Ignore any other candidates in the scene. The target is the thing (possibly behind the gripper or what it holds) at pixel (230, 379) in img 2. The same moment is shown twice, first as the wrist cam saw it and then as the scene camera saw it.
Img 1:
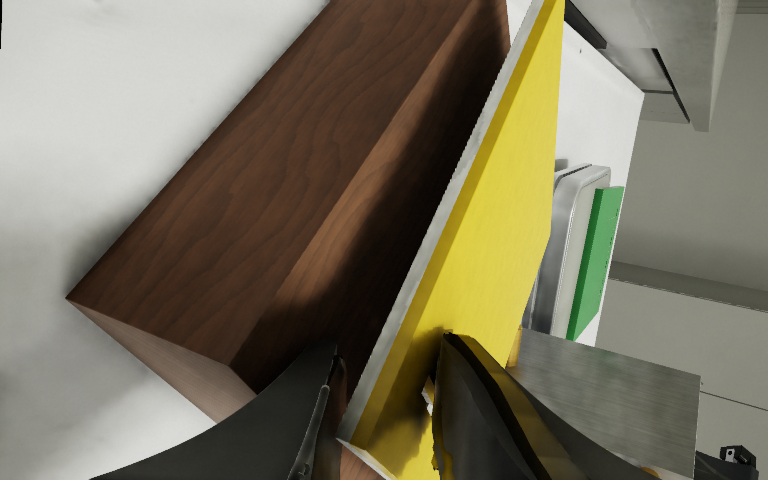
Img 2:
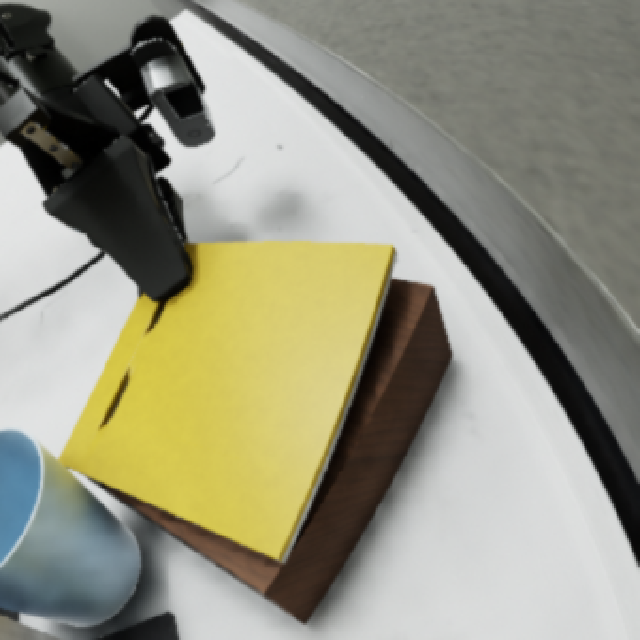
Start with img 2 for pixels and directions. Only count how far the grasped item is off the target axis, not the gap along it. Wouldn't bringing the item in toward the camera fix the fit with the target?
No

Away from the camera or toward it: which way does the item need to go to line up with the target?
away

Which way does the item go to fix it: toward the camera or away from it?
Away from the camera, 0.8 mm.

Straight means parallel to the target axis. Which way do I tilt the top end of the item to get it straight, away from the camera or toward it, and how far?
Away from the camera, 3 degrees

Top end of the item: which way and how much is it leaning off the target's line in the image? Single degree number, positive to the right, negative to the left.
-5°

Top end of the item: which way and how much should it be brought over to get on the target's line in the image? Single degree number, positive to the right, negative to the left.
5°

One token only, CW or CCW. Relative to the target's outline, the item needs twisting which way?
CW

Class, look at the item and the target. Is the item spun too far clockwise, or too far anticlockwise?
anticlockwise

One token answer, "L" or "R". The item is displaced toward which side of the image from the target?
L

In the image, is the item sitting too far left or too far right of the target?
Left
